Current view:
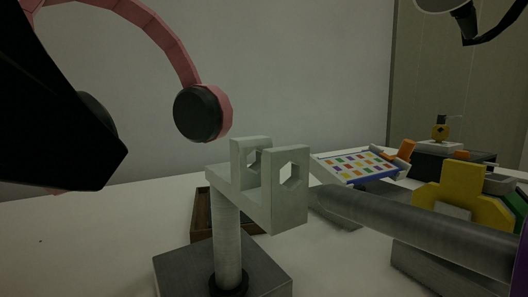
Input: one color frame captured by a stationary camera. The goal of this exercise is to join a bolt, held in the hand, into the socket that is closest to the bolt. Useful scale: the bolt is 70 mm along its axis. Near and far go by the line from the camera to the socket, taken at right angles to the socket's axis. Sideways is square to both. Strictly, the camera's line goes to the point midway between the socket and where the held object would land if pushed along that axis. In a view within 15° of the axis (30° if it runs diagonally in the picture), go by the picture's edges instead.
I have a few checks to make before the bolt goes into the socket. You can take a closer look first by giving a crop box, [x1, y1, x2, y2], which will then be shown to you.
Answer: [210, 47, 460, 297]
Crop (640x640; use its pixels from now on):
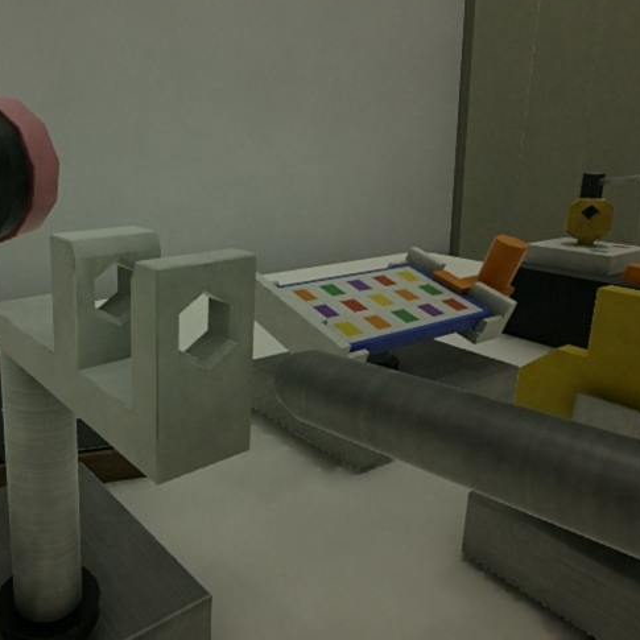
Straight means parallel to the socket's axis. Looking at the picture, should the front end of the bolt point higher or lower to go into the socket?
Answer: higher
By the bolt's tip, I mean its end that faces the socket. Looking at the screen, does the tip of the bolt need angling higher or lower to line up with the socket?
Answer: Higher
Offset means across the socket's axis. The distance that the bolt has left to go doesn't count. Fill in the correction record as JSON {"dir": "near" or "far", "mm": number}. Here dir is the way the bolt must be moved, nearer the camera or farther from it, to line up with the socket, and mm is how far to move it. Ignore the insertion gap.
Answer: {"dir": "far", "mm": 2.9}
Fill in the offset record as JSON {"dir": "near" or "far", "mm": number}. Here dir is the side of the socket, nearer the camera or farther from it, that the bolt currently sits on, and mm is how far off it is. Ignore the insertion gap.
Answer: {"dir": "near", "mm": 2.9}
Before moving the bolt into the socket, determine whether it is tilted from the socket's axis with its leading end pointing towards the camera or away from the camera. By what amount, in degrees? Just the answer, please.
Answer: 3° towards
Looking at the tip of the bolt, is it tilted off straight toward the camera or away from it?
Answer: Toward
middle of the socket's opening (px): x=208, y=329
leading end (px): x=288, y=377
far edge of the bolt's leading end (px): x=305, y=384
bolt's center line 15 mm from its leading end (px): x=419, y=421
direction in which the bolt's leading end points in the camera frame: [-0.60, -0.12, 0.79]
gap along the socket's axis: 18.4 mm
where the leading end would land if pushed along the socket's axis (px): x=190, y=333
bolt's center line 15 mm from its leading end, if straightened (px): x=411, y=432
